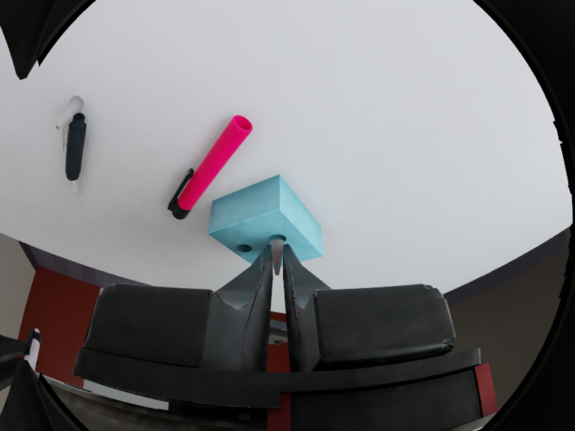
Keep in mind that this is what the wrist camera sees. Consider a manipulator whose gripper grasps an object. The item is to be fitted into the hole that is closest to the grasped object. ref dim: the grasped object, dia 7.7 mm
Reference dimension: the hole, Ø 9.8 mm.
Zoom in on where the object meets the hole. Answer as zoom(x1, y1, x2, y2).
zoom(230, 200, 330, 300)
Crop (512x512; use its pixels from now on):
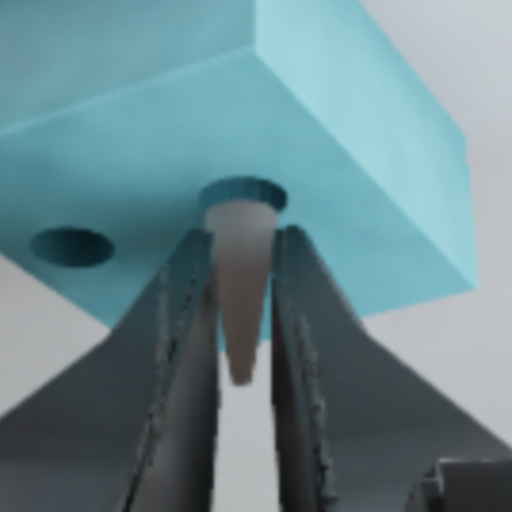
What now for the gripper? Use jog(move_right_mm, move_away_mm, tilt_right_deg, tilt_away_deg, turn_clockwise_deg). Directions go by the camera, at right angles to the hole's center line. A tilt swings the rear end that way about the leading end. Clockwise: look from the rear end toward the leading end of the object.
jog(0.1, 0.0, 0, -6, 0)
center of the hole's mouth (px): (242,200)
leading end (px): (241,215)
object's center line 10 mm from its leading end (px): (241,302)
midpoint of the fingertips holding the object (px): (239,215)
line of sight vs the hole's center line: 60°
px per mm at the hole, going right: 9.2
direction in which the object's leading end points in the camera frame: [-0.02, -0.87, 0.49]
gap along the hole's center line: 0.002 m
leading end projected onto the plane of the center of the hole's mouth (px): (241,200)
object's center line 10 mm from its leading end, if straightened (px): (241,298)
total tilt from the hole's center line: 6°
